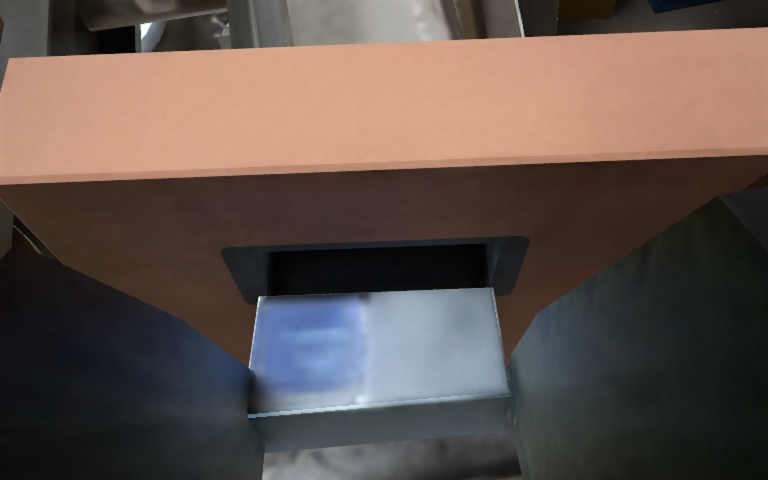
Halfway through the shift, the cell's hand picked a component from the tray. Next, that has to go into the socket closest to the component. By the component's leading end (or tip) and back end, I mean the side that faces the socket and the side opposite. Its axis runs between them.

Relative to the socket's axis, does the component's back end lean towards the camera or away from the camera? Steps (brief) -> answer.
If it were straight, the component would be seen about 69° from end-on
It's seen about 62° from end-on
Its back end leans 69 - 62 = 7° towards the camera, so its leading end points away from the camera
=> towards
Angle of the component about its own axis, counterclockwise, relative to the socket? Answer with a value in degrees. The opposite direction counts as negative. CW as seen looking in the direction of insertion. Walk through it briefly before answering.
Across its leading end, its midline runs from [266, 319] to [490, 311]
Matched to the socket, that would run from [265, 318] to [490, 311]
So it's rolled about 1° counterclockwise
=> 1
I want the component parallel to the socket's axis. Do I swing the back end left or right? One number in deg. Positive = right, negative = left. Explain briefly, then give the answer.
Leading end at [377, 315]
10 mm back along its center line: [379, 389]
If it were straight, that would be at [379, 392]
The difference has a component of 0.7 px left
At about 8.26 px/mm, that's 0.7 / 8.26 = 0.1 mm
Its back end leans asin(0.1 / 10) = 1° that way, so its leading end points right
=> 1
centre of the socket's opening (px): [376, 273]
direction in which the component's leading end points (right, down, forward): [-0.02, -0.83, 0.55]
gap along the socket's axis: 5.8 mm
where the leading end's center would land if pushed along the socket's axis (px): [376, 273]
